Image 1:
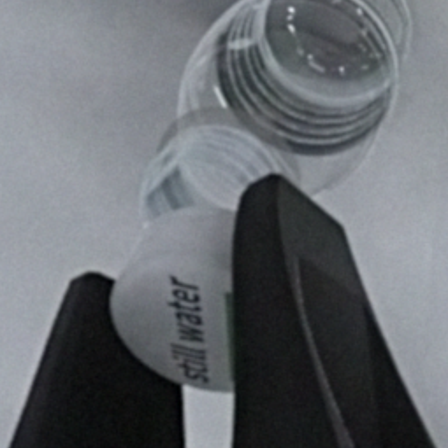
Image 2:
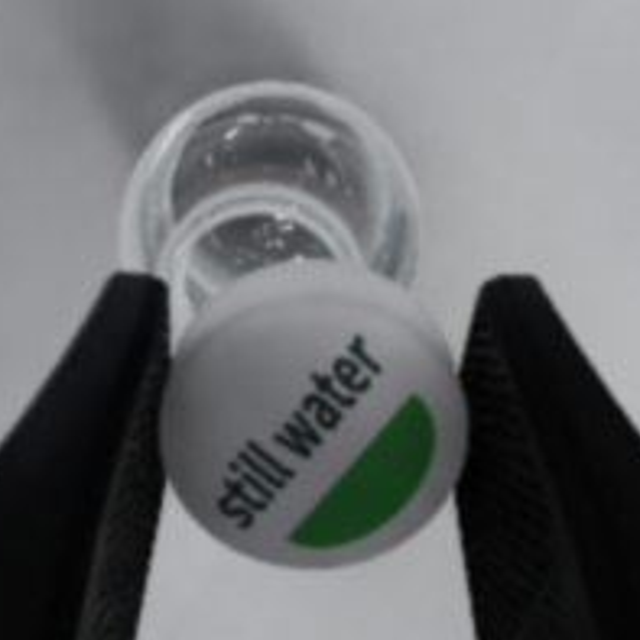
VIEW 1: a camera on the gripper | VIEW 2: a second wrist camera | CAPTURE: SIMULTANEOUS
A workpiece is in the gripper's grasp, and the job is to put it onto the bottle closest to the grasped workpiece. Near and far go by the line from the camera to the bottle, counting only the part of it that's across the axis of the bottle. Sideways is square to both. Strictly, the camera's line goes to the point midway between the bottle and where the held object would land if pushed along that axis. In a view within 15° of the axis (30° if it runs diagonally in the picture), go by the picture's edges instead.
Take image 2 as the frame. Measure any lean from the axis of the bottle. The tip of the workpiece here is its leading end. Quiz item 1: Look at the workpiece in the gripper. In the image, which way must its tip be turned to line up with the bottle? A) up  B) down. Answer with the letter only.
B
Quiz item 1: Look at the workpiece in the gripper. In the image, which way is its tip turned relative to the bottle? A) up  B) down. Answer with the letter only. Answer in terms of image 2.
A
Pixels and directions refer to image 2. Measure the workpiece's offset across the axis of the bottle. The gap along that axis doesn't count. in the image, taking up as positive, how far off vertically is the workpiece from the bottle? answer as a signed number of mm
-7.8 mm
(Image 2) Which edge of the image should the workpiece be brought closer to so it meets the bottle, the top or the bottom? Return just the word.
top
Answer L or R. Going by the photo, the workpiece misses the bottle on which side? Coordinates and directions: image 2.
R
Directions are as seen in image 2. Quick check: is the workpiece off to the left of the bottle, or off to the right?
It's off to the right.
